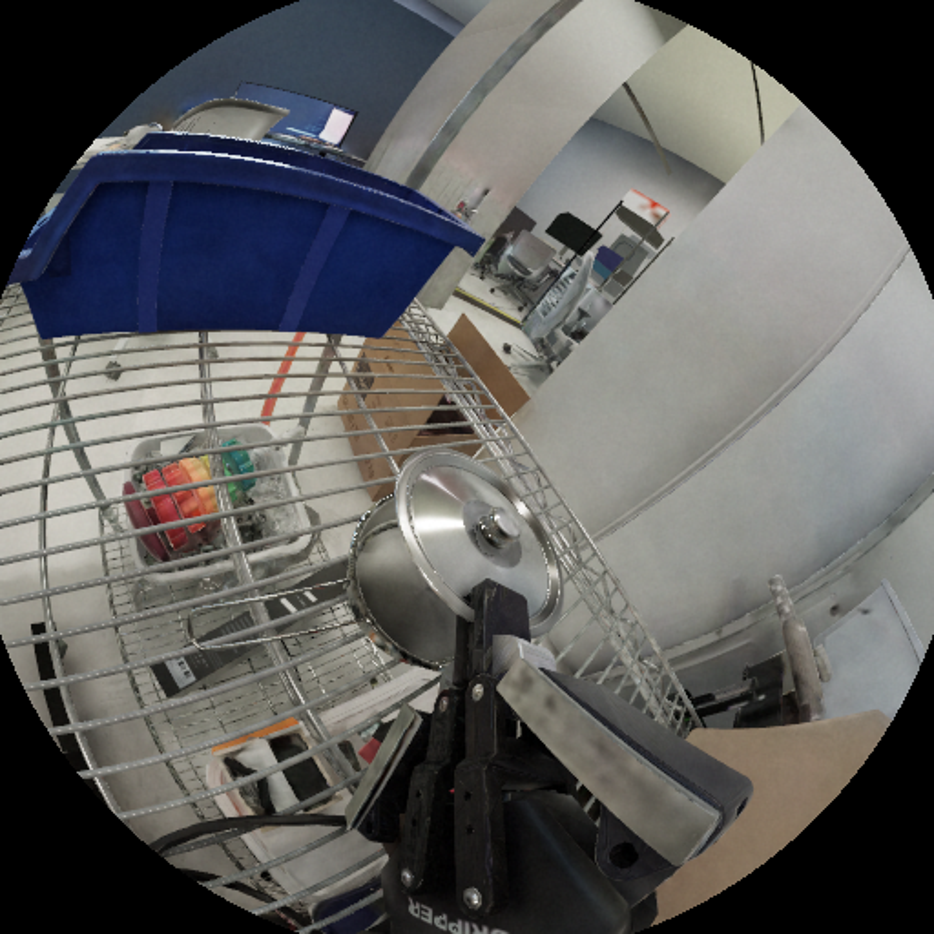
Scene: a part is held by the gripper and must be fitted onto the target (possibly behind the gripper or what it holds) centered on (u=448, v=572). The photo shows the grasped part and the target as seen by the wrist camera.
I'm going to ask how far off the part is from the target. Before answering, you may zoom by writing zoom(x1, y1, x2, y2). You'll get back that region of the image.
zoom(260, 450, 580, 770)
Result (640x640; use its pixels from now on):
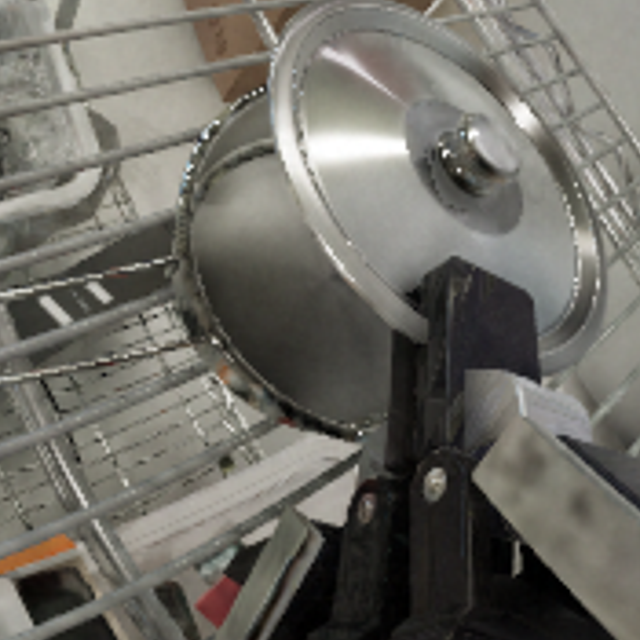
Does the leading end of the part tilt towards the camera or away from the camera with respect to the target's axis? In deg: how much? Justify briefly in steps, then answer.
If it were straight, the part would be seen about 47° from end-on
It's seen about 57° from end-on
Its tail end leans 57 - 47 = 10° away from the camera, so its leading end points towards the camera
Answer: 10° towards
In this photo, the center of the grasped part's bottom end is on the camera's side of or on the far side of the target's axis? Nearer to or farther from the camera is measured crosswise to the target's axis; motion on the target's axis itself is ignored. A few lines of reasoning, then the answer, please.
Leading end at (453, 175), target at (376, 243)
Gap along the axis ≈ 29.1 mm
Pushed straight on, it lands at (386, 225)
Its miss has a component of 18.5 px away from the camera
Scale that way ≈ 3.11 px/mm
Offset = 18.5 / 3.11 = 5.9 mm
Answer: Far side
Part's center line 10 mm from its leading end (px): (483, 151)
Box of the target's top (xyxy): [178, 74, 530, 444]
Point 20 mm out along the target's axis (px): (420, 211)
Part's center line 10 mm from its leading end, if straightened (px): (480, 154)
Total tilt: 11°
